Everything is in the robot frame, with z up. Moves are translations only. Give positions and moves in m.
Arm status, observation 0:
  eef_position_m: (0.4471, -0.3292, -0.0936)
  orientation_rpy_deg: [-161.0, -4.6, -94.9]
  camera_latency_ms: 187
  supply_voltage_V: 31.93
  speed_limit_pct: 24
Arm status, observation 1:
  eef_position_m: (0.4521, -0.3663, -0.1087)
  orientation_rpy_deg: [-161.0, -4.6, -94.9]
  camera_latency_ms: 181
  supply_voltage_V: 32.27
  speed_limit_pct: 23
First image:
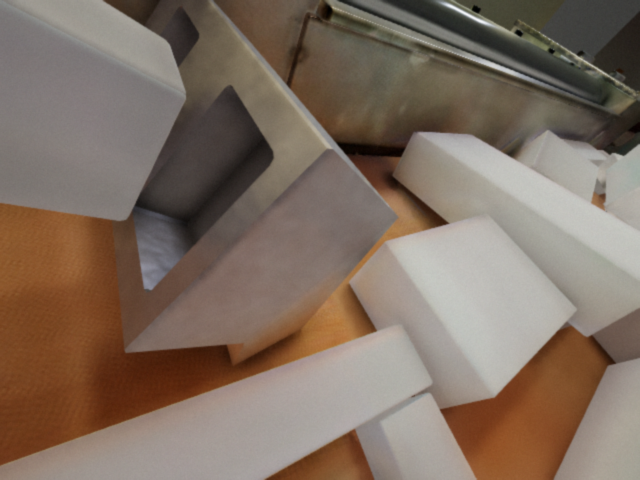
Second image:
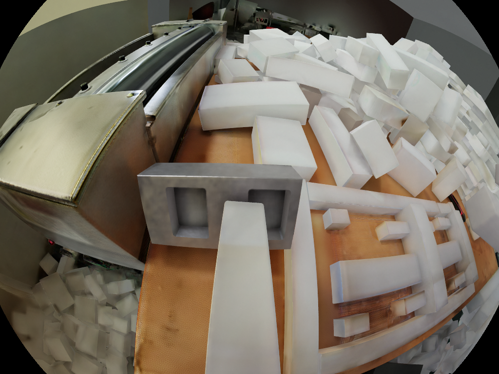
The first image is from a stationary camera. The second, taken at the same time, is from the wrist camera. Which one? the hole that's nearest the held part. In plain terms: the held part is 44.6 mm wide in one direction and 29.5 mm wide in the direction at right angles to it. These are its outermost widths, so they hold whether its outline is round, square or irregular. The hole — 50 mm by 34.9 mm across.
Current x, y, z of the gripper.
(0.4521, -0.3663, -0.1087)
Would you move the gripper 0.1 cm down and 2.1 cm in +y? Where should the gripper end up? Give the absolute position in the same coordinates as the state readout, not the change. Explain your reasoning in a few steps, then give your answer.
Now at (0.4521, -0.3663, -0.1087)
Move by (0.0000, 0.0210, -0.0010)
x: 0.4521 + 0.0000 = 0.4521
y: -0.3663 + 0.0210 = -0.3453
z: -0.1087 - 0.0010 = -0.1097
Final answer: (0.4521, -0.3453, -0.1097)
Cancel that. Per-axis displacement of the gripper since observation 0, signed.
(0.0050, -0.0371, -0.0151)
